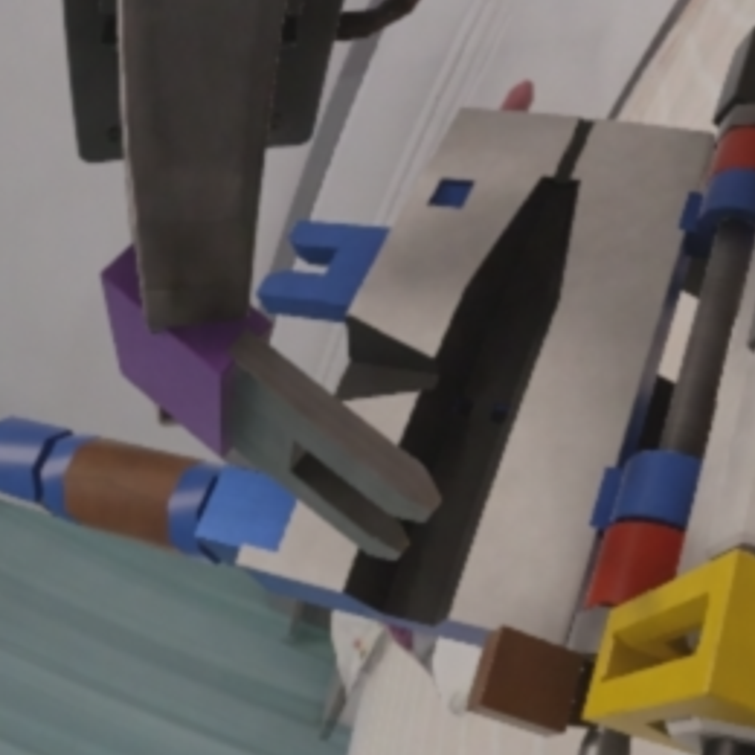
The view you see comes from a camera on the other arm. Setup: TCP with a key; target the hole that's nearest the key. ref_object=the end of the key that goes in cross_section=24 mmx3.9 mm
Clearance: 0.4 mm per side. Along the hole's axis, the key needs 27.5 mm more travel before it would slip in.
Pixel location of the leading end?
(416, 533)
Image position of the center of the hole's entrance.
(650, 641)
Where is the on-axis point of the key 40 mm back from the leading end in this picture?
(148, 316)
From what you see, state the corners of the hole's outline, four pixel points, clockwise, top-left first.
(613, 633), (710, 592), (696, 652), (600, 681)
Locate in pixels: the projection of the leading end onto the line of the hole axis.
(414, 552)
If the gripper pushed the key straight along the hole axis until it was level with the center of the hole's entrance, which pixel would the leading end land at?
(637, 619)
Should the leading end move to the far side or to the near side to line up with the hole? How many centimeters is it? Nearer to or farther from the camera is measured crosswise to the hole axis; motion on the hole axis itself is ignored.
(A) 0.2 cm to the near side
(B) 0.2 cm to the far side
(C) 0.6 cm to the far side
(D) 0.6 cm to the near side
D
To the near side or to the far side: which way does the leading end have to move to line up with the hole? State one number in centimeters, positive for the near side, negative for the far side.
+0.6
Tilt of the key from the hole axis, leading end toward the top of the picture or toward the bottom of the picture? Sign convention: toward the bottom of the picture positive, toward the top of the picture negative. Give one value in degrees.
+15
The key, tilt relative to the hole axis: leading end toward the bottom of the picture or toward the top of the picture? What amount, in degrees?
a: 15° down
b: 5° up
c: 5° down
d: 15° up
a
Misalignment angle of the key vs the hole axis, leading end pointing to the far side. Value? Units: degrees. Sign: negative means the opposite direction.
-4
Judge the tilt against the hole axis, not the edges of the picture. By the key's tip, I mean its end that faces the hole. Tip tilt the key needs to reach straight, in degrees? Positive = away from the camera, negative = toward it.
+4°
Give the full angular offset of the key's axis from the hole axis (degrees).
16°
